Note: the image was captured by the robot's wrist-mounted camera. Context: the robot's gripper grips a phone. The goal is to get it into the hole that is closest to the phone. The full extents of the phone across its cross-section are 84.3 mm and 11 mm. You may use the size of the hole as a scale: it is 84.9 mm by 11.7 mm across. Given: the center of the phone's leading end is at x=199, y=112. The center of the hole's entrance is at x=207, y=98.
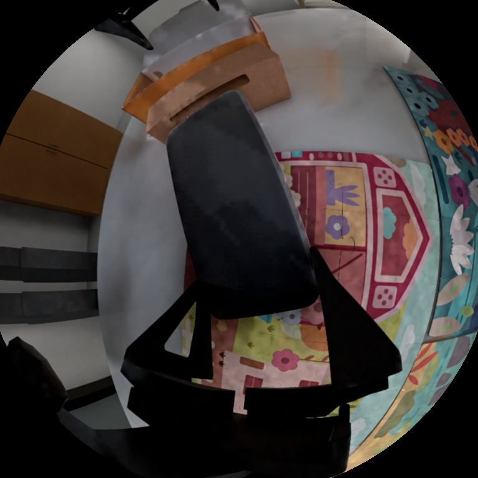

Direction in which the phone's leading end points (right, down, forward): [-0.30, -0.95, 0.09]
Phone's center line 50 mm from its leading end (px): x=212, y=152

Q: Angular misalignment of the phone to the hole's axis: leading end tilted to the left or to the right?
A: Left

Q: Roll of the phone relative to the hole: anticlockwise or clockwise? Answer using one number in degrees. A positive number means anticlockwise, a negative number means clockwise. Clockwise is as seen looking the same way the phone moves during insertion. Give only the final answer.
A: 4.0

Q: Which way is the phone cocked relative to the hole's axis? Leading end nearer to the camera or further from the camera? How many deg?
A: Nearer, 6.8°

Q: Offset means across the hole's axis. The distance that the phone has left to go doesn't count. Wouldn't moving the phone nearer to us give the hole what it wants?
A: Yes

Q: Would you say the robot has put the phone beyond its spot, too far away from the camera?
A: Yes
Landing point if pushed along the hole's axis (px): x=198, y=106
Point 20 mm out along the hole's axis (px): x=210, y=109
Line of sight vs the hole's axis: 31.5°
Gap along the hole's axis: 12.2 mm
